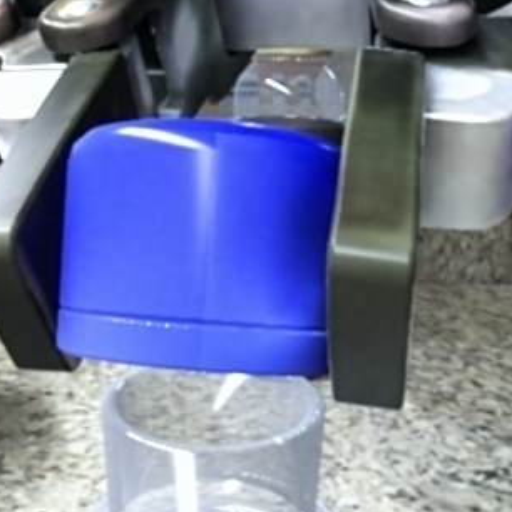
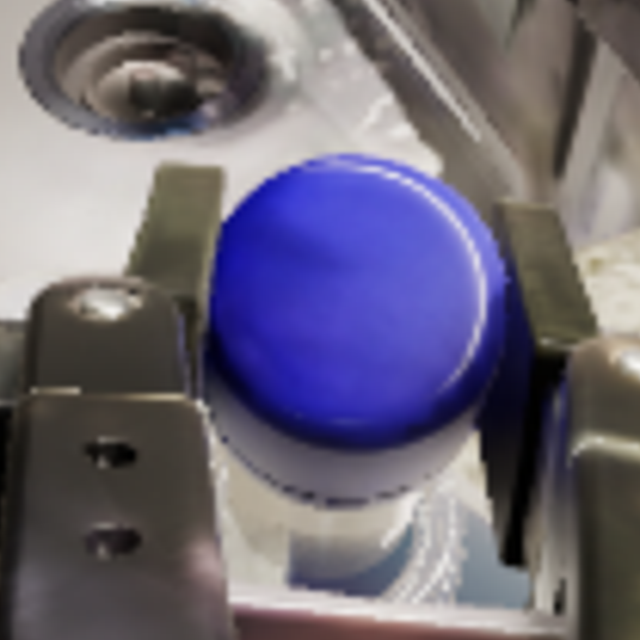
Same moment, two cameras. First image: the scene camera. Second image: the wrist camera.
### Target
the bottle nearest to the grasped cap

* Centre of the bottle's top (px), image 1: (213, 398)
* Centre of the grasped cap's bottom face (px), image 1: (202, 354)
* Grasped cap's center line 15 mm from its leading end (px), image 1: (211, 215)
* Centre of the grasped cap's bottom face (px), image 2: (342, 365)
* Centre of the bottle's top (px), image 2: (330, 411)
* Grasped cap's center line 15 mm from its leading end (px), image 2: (351, 316)
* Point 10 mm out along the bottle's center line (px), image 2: (337, 356)
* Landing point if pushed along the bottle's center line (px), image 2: (338, 398)
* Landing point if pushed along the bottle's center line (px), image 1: (202, 404)
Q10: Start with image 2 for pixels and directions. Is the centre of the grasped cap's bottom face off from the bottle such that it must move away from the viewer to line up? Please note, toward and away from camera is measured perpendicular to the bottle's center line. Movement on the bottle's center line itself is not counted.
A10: No
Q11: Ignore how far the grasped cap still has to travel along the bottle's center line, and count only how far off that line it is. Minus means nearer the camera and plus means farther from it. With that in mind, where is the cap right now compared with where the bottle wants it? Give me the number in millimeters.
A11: +1.8 mm
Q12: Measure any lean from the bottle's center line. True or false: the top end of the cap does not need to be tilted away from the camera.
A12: False
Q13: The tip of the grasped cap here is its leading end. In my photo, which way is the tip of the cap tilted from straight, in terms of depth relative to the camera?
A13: Away from the camera
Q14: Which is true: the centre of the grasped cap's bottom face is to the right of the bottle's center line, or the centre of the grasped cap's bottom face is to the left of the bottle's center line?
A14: Right
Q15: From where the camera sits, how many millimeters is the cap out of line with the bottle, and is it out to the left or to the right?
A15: 0.7 mm, to the right
